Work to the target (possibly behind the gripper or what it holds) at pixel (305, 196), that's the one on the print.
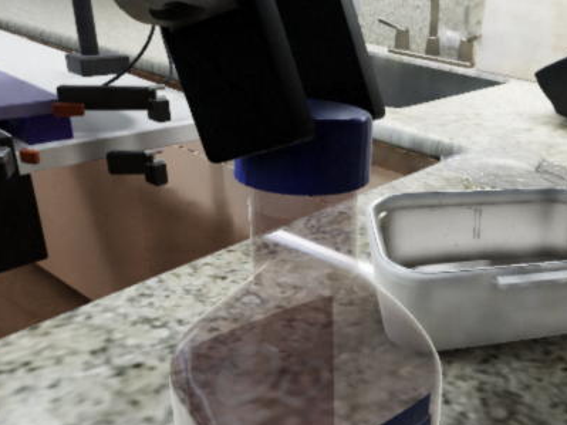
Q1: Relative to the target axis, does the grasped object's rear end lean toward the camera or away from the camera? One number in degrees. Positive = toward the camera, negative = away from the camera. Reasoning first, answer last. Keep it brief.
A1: If it were straight, the grasped object would be seen about 69° from end-on
It's seen about 73° from end-on
Its rear end leans 73 - 69 = 4° away from the camera, so its leading end points toward the camera
=> -4
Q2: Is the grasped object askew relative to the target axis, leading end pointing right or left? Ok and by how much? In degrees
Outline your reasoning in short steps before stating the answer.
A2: Leading end at (304, 175)
10 mm back along its center line: (306, 135)
If it were straight, that would be at (303, 136)
The difference has a component of 3.2 px right
At about 4.47 px/mm, that's 3.2 / 4.47 = 0.7 mm
Its rear end leans asin(0.7 / 10) = 4° that way, so its leading end points left
=> Left, 4°
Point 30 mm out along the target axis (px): (301, 76)
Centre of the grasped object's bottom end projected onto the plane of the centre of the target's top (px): (305, 197)
